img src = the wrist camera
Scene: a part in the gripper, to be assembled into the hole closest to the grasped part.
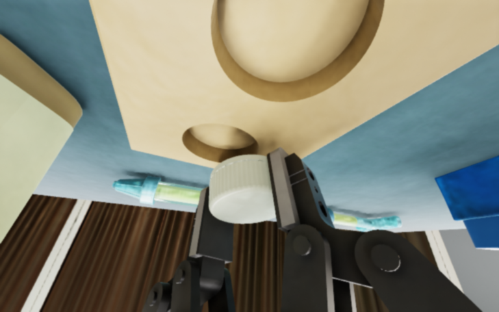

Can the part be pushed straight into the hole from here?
Not yet. Swing the part's tail end 7° left and 14° to the far side, pivoting on its leading end. Shift the part 17 mm left and 3 mm to the near side. Then guide it straight in.
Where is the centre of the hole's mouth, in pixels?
[221, 147]
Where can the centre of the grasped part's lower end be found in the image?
[247, 178]
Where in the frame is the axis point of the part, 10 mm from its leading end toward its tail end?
[249, 194]
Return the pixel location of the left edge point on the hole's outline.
[182, 142]
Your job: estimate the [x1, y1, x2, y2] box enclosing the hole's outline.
[182, 123, 258, 163]
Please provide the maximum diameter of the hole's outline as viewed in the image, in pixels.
78
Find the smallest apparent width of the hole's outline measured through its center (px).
38
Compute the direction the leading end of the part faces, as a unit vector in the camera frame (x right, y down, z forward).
[-0.09, -0.76, 0.65]
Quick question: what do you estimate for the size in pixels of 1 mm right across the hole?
1.7
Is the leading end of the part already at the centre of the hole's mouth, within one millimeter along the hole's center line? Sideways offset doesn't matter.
No
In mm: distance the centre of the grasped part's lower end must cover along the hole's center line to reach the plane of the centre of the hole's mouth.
16 mm
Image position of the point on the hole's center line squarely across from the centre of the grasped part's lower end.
[217, 172]
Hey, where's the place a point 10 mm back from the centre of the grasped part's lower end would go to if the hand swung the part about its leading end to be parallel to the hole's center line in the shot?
[246, 195]
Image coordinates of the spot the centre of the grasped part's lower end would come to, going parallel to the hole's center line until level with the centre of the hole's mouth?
[249, 153]
